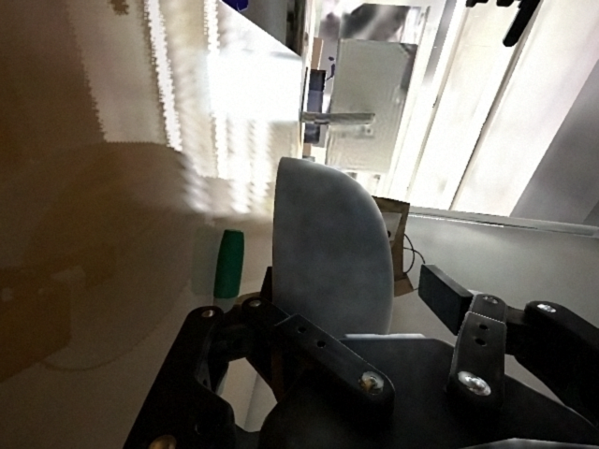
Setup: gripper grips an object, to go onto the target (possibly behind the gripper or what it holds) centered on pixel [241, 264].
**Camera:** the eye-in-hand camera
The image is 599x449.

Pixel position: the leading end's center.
[284, 270]

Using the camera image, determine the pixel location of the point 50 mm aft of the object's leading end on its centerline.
[347, 270]

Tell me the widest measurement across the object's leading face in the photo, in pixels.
250 px

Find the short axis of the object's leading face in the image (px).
19 px

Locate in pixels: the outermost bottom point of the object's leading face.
[284, 393]

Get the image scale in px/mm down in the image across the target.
1.3

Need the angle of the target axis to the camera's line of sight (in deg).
75°

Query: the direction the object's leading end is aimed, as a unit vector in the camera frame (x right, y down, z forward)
[-1.00, 0.01, 0.01]

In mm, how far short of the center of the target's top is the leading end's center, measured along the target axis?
35.7 mm

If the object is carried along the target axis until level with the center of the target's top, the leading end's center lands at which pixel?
[240, 264]

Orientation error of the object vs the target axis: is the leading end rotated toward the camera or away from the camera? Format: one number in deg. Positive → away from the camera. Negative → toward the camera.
-1

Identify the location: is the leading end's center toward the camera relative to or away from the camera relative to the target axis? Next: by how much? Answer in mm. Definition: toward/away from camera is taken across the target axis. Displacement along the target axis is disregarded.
Hard to tell from this view: somewhere between 13.0 mm toward and 1.0 mm away. I'd look again from closer, or from another side.

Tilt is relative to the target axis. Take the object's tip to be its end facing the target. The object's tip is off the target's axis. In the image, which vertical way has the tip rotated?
Down

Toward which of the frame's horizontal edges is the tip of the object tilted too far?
Toward the bottom edge
